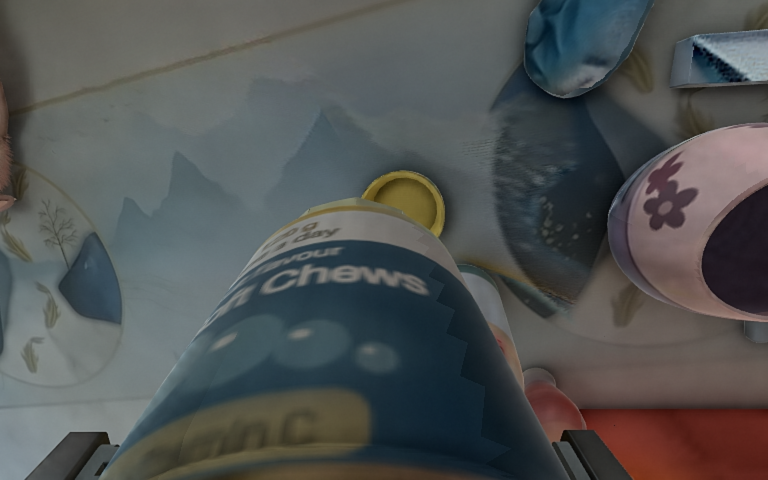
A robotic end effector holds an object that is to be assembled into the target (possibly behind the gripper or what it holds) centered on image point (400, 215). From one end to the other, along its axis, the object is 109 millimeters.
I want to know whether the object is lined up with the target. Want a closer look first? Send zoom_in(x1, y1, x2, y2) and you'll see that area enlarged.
zoom_in(130, 30, 580, 480)
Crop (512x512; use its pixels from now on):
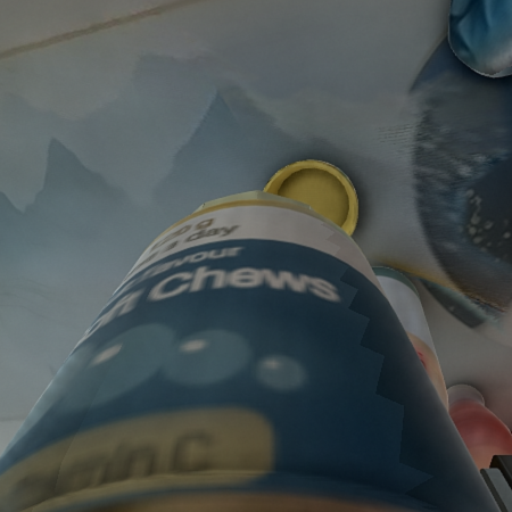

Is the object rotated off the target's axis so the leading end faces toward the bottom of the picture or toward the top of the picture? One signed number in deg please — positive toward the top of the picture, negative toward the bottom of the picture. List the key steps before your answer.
Leading end at (255, 280)
50 mm back along its center line: (250, 406)
If it were straight, that would be at (186, 378)
The difference has a component of 26.8 px toward the bottom of the picture
At about 4.81 px/mm, that's 26.8 / 4.81 = 5.6 mm
Its rear end leans asin(5.6 / 50) = 6° that way, so its leading end points toward the top of the picture
Answer: 6

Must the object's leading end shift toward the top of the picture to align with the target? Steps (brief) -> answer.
Leading end at (255, 280), target at (307, 211)
Gap along the axis ≈ 142.1 mm
Pushed straight in, it lands at (314, 196)
Its miss has a component of 14.6 px toward the top of the picture
Scale that way ≈ 1.62 px/mm
Offset = 14.6 / 1.62 = 9.0 mm
Answer: no
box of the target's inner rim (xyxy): [263, 165, 353, 254]
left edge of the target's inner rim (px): (262, 209)
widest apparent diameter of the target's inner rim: 91 px
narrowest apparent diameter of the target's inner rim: 88 px
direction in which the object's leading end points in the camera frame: [-0.06, -0.37, 0.93]
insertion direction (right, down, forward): [0.17, -0.26, 0.95]
